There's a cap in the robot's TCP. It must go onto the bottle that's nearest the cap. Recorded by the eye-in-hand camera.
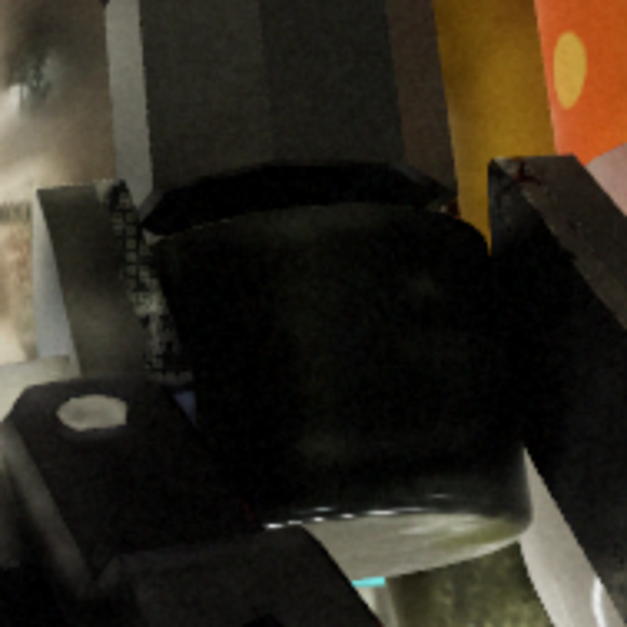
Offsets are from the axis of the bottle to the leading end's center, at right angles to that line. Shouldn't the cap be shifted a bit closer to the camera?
Yes
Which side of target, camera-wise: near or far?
Far.
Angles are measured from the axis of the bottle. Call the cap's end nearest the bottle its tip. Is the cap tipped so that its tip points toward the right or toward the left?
Its tip points toward the left.
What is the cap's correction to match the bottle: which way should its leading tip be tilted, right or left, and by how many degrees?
Right, 3 degrees
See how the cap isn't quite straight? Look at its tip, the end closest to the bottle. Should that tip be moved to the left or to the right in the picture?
Right
